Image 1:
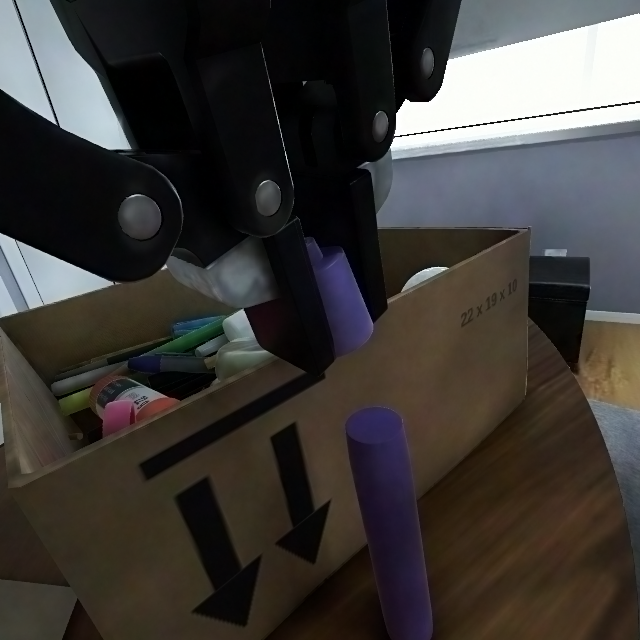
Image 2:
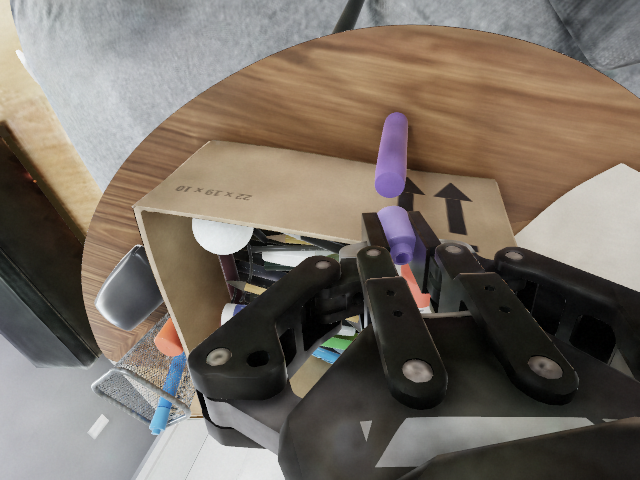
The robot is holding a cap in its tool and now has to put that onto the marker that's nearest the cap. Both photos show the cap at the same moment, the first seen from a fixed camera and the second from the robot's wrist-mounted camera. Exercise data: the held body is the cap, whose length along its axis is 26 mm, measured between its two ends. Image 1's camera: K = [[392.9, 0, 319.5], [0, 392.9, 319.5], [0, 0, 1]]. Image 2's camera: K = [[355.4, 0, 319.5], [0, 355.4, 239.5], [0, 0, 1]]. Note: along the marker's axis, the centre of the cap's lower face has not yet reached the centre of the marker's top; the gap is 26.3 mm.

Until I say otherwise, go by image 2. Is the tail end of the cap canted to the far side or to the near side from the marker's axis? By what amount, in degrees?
Far side, 7°

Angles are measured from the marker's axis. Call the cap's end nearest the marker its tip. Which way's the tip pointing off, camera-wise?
Toward the camera.

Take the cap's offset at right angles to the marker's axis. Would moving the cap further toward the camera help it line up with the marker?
Yes

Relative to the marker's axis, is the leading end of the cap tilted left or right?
Left

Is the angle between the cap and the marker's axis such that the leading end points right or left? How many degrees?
Left, 15°

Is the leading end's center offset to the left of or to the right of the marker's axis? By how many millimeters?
Right, 3 mm

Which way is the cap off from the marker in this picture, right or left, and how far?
Right, 3 mm
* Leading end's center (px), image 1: (344, 338)
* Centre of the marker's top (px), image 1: (373, 423)
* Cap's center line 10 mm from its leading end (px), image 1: (326, 305)
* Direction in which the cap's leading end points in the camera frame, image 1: [0.43, 0.80, 0.42]
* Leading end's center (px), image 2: (390, 218)
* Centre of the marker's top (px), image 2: (389, 185)
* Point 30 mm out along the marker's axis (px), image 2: (384, 217)
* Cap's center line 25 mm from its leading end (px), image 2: (401, 257)
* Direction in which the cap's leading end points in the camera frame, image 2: [-0.03, -0.70, 0.71]
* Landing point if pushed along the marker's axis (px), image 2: (394, 190)
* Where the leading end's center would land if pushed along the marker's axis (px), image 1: (359, 425)

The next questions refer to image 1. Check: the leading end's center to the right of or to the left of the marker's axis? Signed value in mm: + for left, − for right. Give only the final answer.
4

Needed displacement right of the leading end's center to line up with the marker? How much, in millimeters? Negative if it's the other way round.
4

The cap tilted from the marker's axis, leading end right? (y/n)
Yes
